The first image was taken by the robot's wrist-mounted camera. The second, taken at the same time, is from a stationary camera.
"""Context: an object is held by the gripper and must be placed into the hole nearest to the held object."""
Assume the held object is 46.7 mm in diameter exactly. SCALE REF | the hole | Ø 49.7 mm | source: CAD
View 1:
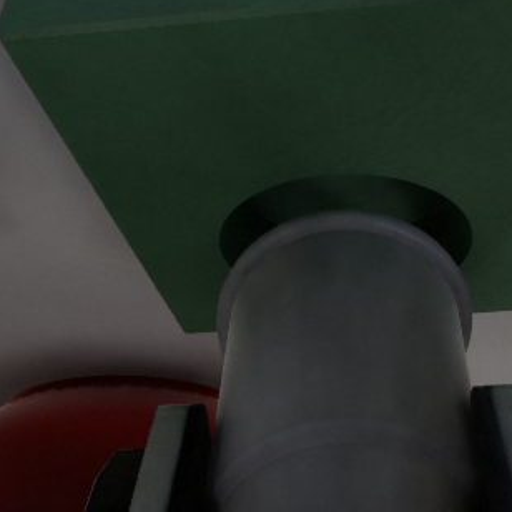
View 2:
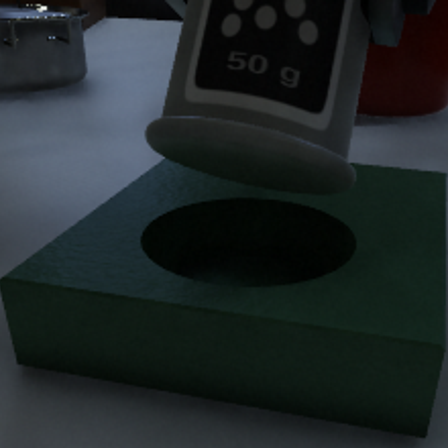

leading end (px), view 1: [345, 316]
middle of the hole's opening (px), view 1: [346, 245]
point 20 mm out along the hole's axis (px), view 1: [347, 341]
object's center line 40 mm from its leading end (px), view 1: [346, 478]
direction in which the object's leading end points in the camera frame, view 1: [-0.03, -0.36, 0.93]
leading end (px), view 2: [249, 170]
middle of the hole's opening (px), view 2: [249, 236]
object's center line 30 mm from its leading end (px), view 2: [277, 34]
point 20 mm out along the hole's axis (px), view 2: [250, 150]
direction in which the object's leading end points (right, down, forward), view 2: [-0.20, 0.98, 0.06]
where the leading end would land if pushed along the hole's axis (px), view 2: [248, 234]
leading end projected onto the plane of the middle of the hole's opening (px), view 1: [344, 244]

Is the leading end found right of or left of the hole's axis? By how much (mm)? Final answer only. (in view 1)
left, 0.4 mm

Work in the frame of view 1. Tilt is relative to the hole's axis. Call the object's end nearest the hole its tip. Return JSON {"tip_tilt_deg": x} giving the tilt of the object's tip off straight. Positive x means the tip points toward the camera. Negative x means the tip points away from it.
{"tip_tilt_deg": -30}

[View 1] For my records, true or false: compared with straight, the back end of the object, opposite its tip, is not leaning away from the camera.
True

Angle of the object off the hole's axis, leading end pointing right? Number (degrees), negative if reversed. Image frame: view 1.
0

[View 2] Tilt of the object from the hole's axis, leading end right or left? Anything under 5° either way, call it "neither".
left

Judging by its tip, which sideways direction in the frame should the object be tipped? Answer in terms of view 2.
Right

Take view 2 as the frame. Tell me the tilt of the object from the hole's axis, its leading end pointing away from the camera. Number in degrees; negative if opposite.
-28

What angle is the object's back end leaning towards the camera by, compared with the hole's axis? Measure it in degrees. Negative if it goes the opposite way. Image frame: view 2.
-28
